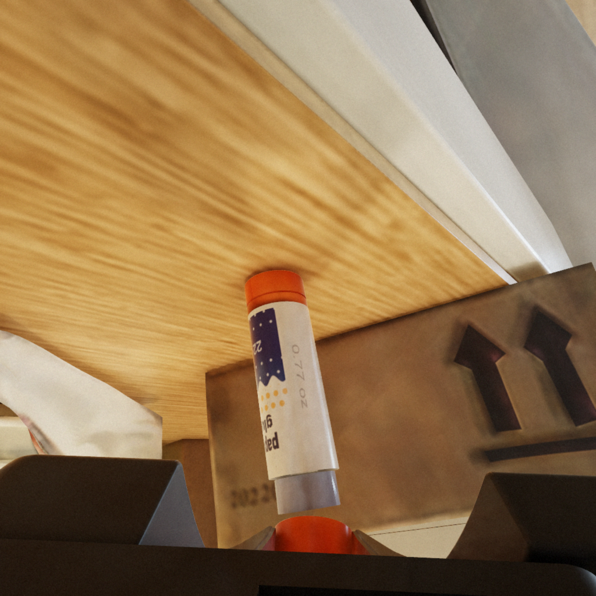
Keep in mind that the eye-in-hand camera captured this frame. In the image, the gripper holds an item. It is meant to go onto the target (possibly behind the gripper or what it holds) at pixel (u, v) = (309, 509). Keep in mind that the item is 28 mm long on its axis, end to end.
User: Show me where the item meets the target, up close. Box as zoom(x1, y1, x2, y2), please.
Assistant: zoom(250, 480, 360, 590)
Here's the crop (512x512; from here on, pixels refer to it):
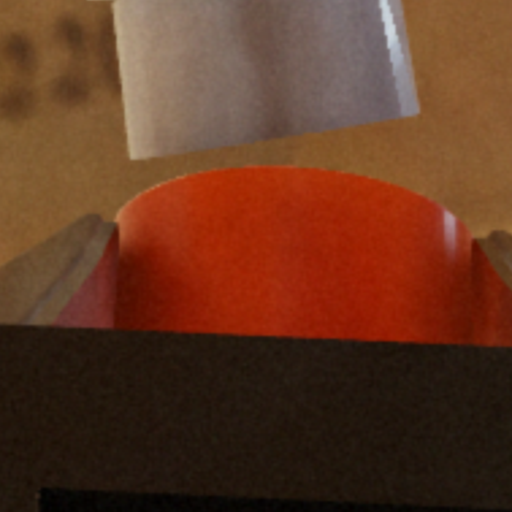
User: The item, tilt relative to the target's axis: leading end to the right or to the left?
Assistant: Right
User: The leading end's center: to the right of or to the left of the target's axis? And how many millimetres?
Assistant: 0.2 mm right
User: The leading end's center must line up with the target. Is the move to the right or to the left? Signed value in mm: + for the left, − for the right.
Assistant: +0.2
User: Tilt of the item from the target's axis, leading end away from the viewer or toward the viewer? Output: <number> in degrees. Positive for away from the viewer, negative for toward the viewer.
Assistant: +25
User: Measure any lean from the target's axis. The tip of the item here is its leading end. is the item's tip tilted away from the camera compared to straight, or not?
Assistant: yes
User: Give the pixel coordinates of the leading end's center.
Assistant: [294, 245]
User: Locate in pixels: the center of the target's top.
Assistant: [275, 136]
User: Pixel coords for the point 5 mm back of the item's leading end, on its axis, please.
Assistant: [291, 319]
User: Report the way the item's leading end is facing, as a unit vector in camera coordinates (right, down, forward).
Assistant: [0.06, -0.65, 0.76]
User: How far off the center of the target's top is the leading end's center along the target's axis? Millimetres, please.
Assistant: 7.3 mm
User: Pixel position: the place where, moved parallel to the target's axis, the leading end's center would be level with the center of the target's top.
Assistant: [278, 136]
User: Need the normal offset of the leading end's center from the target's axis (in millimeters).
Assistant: 0.3
